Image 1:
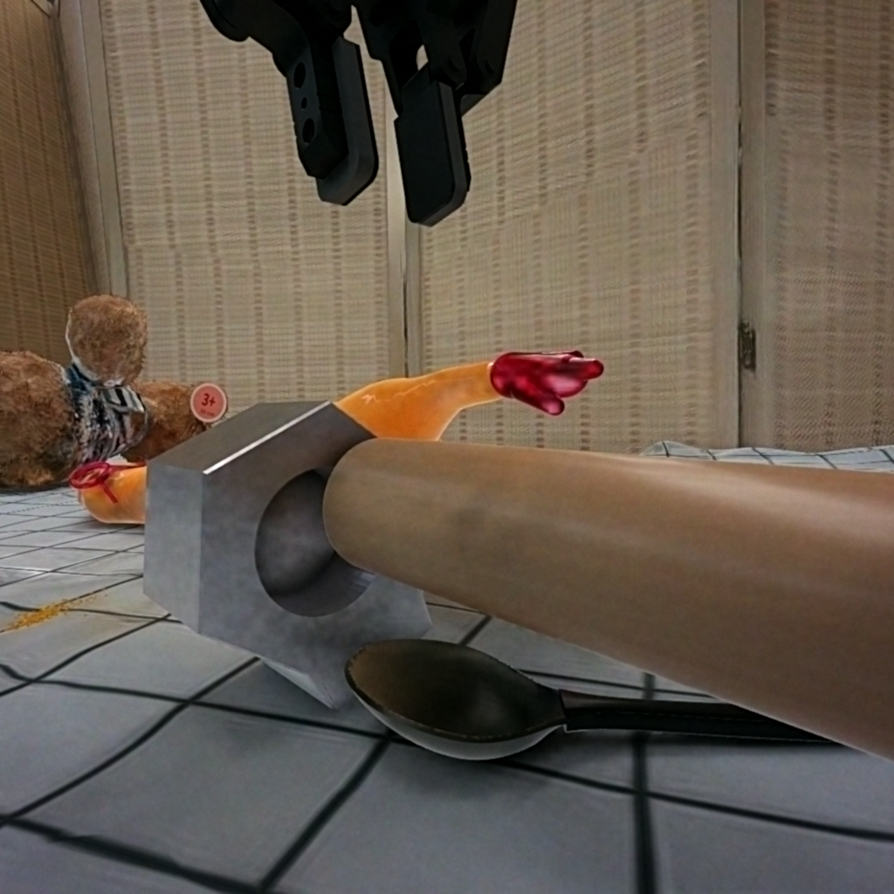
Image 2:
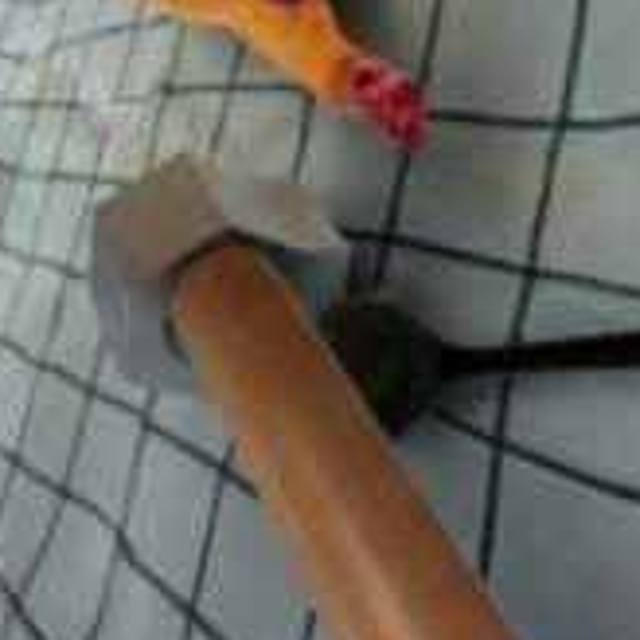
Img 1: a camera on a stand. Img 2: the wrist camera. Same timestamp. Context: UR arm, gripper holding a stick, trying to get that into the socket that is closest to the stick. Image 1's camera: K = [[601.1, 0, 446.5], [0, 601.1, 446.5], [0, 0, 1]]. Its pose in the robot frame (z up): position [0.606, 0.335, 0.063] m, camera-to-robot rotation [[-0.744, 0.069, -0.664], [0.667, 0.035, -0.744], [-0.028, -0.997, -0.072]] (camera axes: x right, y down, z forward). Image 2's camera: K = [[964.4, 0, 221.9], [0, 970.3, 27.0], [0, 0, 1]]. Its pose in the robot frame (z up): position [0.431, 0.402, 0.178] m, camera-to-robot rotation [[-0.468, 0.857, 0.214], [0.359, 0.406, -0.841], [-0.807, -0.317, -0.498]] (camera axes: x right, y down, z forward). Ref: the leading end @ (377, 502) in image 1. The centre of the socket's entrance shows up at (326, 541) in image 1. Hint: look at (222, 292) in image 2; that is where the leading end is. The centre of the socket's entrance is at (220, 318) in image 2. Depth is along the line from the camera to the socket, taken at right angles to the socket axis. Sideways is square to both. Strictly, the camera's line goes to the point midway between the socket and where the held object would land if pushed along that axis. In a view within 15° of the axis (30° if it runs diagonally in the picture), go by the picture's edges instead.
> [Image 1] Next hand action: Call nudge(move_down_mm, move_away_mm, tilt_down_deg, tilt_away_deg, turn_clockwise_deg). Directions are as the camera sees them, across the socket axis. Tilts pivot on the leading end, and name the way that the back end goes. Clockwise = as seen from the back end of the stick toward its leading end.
nudge(10.0, -7.0, -1, 0, 0)
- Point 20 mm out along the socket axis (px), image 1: (384, 558)
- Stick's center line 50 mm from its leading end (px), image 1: (577, 544)
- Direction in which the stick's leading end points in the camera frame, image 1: [-0.66, -0.05, 0.75]
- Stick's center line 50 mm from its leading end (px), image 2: (316, 456)
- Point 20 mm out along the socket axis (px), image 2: (251, 375)
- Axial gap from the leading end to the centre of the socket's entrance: 4 mm
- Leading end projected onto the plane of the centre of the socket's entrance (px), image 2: (216, 281)
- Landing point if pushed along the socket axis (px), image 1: (365, 500)
